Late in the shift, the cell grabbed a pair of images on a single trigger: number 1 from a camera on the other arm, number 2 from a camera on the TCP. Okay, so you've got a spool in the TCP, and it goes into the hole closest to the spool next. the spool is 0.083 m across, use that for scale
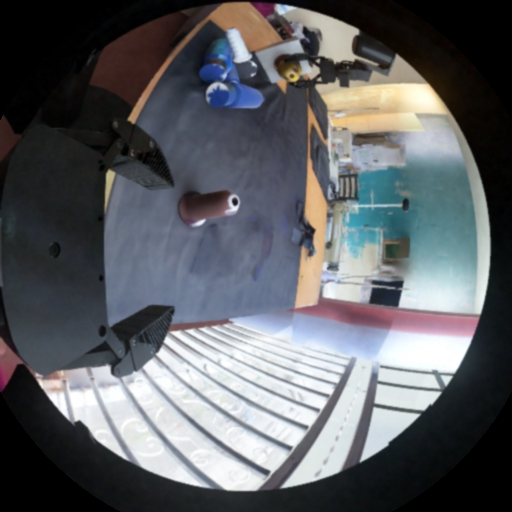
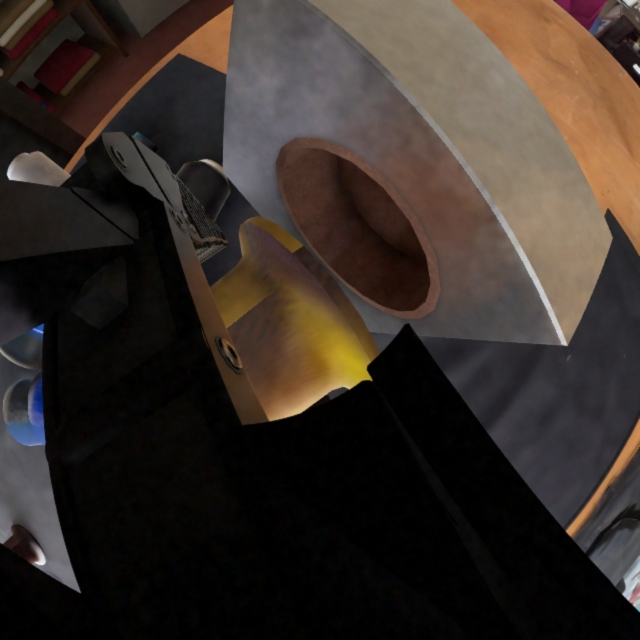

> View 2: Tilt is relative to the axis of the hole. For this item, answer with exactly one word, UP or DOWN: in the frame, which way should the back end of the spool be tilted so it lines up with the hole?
DOWN
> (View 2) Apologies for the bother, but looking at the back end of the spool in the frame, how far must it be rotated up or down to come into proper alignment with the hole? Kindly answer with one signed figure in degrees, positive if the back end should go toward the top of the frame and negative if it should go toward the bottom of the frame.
-4°
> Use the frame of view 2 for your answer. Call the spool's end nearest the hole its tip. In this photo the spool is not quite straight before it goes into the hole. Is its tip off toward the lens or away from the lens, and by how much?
Away from the lens, 2°
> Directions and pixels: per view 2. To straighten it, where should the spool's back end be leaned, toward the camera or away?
It should be leaned away from the camera.
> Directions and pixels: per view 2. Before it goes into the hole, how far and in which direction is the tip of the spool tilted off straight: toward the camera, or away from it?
2° away from the camera
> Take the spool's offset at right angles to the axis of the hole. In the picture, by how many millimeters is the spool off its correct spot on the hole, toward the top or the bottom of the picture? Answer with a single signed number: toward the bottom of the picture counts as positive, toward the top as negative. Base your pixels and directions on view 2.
+11.9 mm
